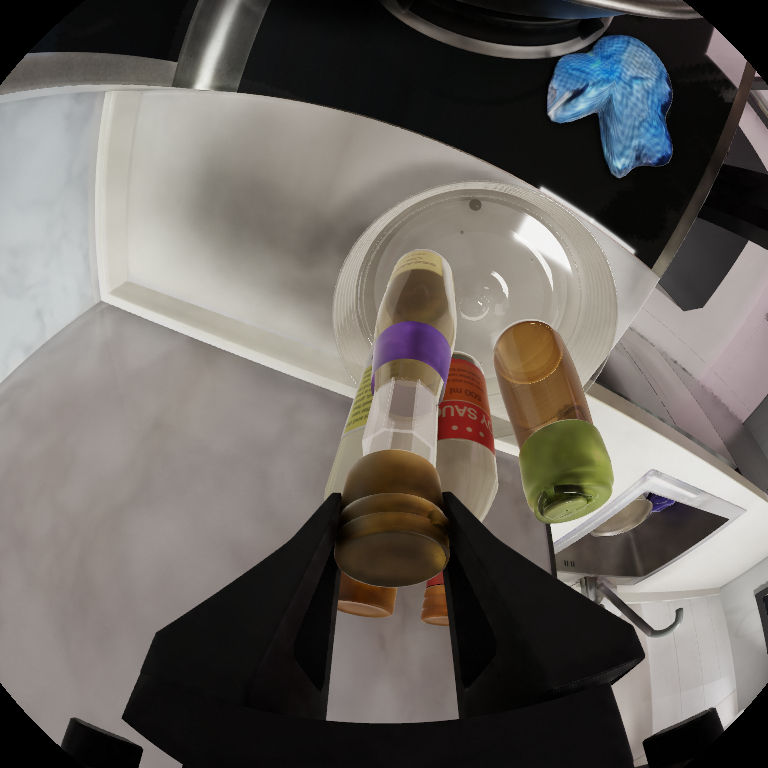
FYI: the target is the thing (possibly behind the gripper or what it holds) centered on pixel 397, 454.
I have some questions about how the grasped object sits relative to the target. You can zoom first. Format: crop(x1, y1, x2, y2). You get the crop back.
crop(300, 410, 550, 660)
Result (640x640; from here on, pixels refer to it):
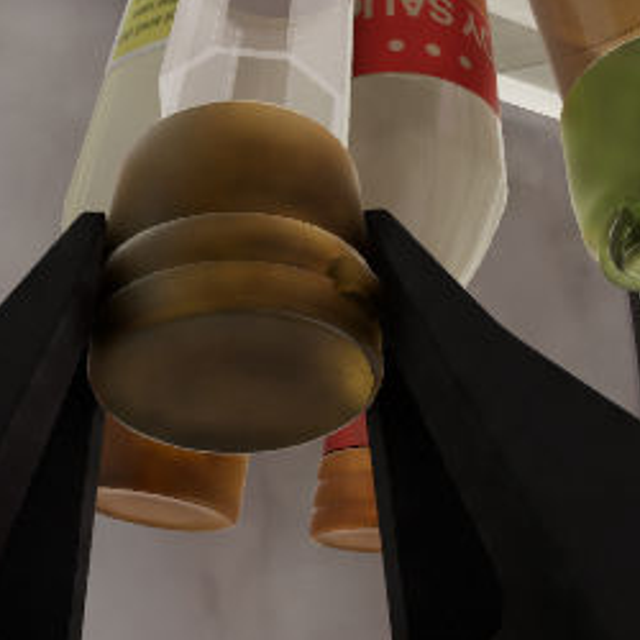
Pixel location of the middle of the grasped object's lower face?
[236, 191]
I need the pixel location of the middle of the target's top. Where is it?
[250, 113]
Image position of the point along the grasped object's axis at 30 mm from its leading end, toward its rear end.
[235, 369]
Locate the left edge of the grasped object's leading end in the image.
[115, 180]
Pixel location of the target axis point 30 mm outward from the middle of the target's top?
[221, 293]
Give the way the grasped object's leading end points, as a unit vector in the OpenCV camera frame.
[0.02, -0.46, 0.89]
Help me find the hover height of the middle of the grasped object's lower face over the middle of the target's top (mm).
11.9 mm
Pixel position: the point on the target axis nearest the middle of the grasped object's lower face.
[240, 178]
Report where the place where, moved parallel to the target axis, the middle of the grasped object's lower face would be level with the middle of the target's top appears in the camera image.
[247, 127]
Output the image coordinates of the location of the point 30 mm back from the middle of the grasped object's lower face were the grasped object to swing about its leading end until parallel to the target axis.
[204, 388]
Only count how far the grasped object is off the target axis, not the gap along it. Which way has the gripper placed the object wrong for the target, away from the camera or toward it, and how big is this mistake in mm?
Away from the camera, 3.2 mm.
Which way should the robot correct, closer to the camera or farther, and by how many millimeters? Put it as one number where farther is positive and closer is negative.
-3.2 mm
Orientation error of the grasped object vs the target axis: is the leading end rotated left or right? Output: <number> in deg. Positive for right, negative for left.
-6
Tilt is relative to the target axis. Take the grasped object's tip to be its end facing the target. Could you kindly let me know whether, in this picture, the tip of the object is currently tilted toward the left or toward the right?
The tip is tilted toward the left.
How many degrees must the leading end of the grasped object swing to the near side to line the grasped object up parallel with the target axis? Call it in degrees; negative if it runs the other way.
11
